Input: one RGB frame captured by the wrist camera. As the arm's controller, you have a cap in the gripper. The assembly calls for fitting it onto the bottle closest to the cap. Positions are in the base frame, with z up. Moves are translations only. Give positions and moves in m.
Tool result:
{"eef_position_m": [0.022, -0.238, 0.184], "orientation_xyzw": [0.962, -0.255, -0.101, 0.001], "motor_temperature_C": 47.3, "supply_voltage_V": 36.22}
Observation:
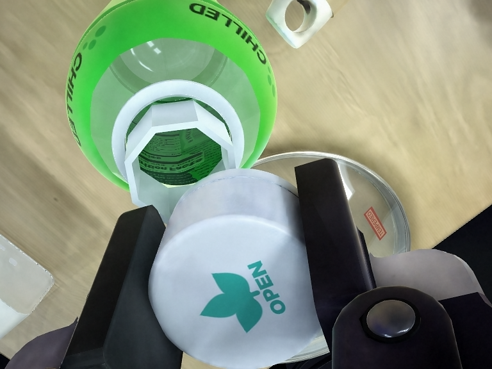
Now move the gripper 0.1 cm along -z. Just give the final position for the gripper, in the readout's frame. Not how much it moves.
[0.022, -0.238, 0.183]
